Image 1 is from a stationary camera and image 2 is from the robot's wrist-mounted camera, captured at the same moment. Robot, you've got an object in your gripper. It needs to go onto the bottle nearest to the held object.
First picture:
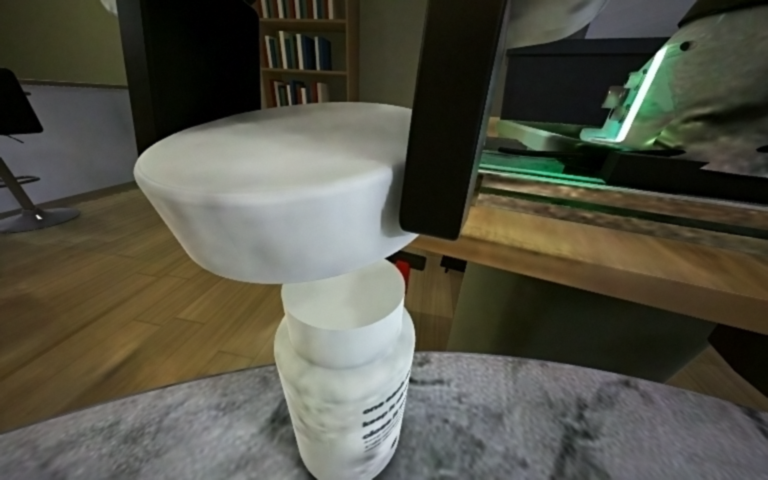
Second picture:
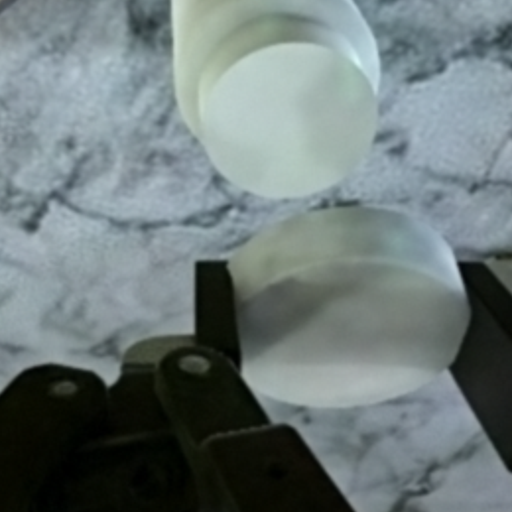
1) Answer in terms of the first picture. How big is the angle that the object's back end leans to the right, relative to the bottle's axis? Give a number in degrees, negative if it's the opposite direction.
-7

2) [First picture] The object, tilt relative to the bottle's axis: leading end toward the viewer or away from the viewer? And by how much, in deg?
Away, 9°

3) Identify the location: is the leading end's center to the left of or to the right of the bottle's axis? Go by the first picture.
Left

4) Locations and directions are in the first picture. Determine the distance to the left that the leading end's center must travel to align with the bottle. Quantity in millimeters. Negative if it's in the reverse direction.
-5.4

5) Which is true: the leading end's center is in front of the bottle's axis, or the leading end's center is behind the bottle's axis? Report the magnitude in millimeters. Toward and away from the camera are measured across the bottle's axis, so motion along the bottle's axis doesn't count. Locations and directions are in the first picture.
In front, 17.3 mm
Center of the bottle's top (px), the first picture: [345, 281]
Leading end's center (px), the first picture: [319, 196]
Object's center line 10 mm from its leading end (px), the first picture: [307, 145]
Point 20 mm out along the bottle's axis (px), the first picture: [343, 228]
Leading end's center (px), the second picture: [336, 287]
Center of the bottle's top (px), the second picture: [289, 124]
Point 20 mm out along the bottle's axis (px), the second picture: [303, 170]
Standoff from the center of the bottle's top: 36.3 mm
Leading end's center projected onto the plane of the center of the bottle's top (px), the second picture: [307, 188]
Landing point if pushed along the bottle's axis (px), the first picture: [329, 322]

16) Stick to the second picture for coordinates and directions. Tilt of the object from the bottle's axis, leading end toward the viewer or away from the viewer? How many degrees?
Toward, 10°

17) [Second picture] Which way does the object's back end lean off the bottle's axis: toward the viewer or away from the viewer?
Away

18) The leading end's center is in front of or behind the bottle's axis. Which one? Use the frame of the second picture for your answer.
Behind
